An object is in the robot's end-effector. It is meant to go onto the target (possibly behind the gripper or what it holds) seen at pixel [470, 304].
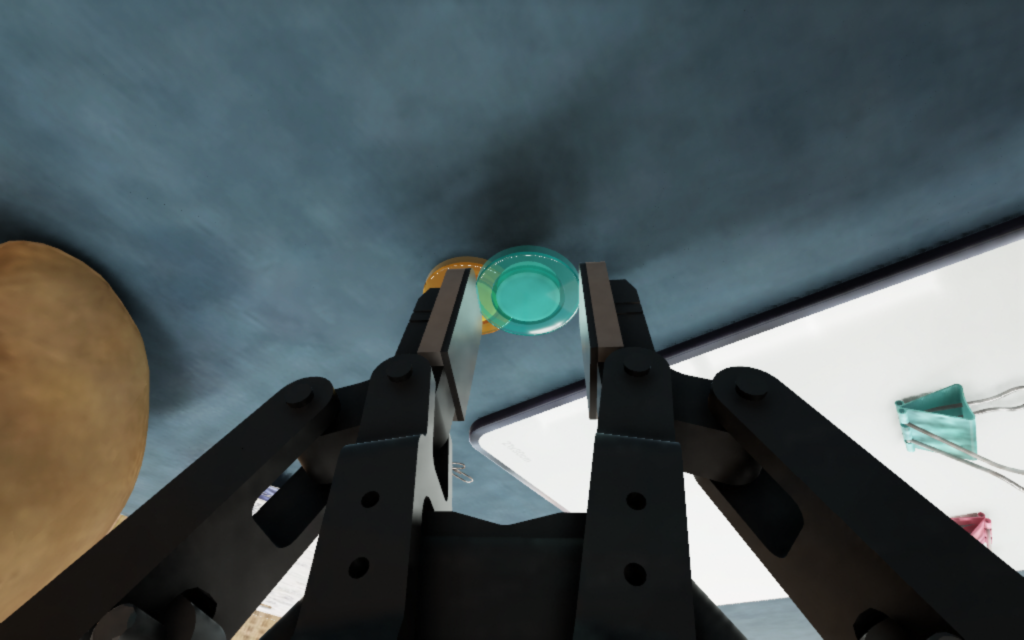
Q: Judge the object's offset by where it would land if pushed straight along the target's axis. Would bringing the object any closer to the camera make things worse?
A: Yes
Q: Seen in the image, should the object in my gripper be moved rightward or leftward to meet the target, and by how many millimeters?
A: Leftward, 17 mm
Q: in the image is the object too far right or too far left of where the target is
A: too far right
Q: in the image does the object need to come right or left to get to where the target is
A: left
